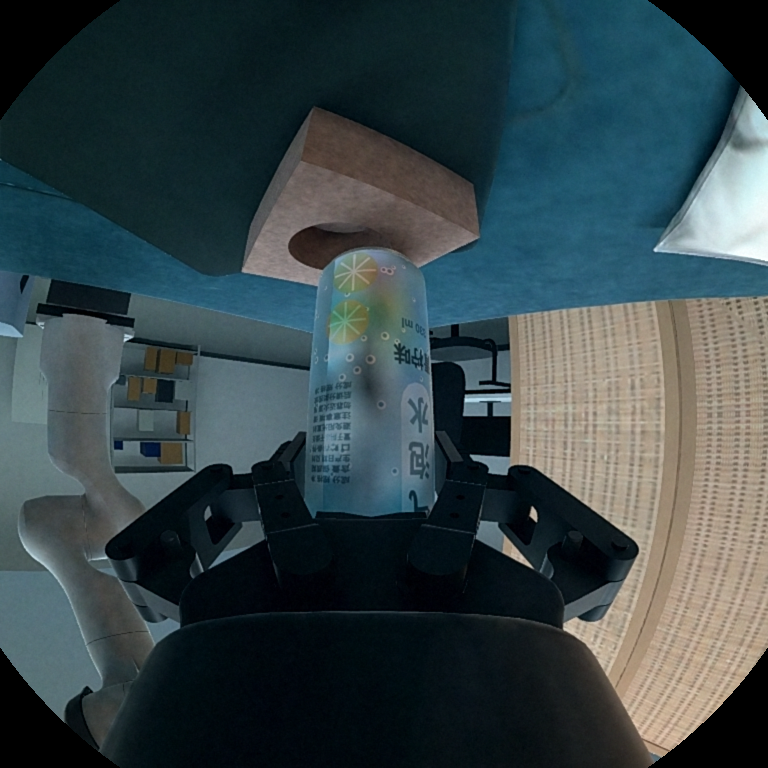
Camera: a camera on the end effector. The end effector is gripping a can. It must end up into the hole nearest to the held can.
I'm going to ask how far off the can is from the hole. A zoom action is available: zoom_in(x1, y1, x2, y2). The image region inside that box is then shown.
zoom_in(100, 170, 560, 630)
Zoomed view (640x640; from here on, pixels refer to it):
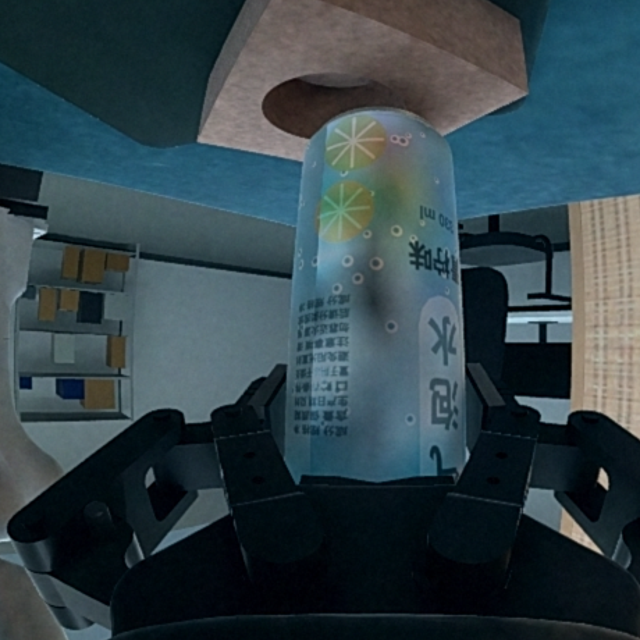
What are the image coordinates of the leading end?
(378, 146)
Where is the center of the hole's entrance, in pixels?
(333, 112)
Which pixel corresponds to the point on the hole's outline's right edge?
(406, 116)
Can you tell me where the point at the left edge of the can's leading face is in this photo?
(313, 143)
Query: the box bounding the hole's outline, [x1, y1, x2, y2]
[261, 72, 405, 142]
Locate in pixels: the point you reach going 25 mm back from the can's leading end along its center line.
(376, 202)
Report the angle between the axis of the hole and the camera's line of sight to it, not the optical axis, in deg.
62
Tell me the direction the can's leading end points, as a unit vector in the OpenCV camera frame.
[0.00, -0.96, 0.29]
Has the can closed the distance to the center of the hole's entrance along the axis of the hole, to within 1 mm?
no
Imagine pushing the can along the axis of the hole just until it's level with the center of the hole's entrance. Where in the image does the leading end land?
(379, 113)
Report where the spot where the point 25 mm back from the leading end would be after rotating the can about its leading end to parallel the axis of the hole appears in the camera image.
(376, 208)
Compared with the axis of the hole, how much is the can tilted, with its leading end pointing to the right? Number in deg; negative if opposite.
0
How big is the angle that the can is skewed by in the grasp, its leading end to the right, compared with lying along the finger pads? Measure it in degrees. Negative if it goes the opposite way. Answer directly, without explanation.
0
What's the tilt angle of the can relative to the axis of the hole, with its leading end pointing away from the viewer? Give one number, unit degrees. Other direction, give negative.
12
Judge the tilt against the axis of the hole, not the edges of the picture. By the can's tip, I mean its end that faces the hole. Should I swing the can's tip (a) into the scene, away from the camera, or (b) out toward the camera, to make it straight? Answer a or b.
b
